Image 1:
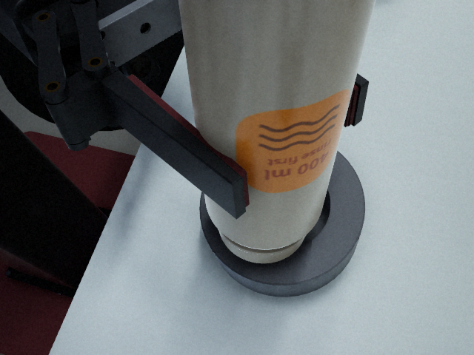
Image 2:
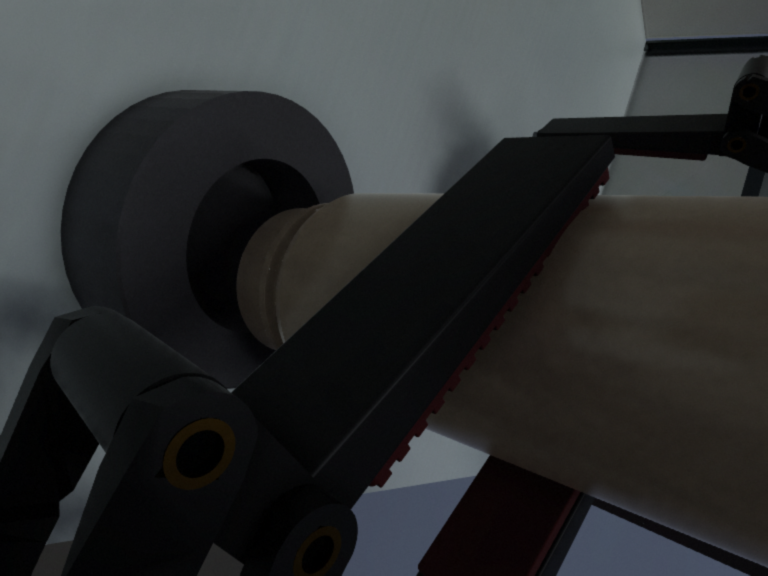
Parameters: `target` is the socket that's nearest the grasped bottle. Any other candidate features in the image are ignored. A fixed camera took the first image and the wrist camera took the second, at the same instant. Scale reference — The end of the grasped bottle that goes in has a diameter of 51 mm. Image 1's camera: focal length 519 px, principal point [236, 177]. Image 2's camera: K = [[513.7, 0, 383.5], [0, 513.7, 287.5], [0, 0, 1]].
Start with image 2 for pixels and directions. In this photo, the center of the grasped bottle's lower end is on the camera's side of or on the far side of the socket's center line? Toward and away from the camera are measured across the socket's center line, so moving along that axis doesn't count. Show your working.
Image 2: leading end at [300, 281], socket at [264, 248]
Image 1: leading end at [262, 222], socket at [280, 203]
Let g be the gap along the axis, d the offset away from image 2's camera, and s the offset downward in image 2
s ≈ 6.8 mm
In image 2 it looks 13.6 mm out along the axis: 0.68 g + 0.74 d - 0.02 s = 13.6
In image 1 it looks -9.3 mm out along the axis: 0.37 g - 0.89 d + 0.27 s = -9.3
Solving: g = 4.5 mm, d = 14.4 mm
So: Far side
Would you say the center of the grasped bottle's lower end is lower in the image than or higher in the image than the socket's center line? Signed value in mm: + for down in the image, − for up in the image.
6.8
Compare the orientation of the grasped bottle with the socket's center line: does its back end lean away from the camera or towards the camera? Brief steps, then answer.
Leading end at [300, 281]
50 mm back along its center line: [418, 304]
If it were straight, that would be at [430, 321]
The difference has a component of 14.0 px towards the camera
At about 1.8 px/mm, that's 14.0 / 1.8 = 7.8 mm
Its back end leans asin(7.8 / 50) = 9° that way, so its leading end points away from the camera
So: Towards
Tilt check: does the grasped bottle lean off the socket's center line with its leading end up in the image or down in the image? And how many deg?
4 degrees down
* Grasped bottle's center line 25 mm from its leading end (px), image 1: [263, 199]
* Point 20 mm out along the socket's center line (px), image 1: [279, 188]
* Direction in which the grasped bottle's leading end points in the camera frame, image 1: [0.01, 0.53, 0.84]
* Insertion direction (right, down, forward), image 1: [0.12, 0.41, 0.90]
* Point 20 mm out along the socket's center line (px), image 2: [311, 261]
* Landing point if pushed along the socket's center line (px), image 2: [290, 278]
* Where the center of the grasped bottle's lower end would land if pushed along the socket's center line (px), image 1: [263, 225]
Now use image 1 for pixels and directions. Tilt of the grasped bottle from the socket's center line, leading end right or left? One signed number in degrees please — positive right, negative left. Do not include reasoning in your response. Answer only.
-7
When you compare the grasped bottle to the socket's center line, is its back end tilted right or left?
Right
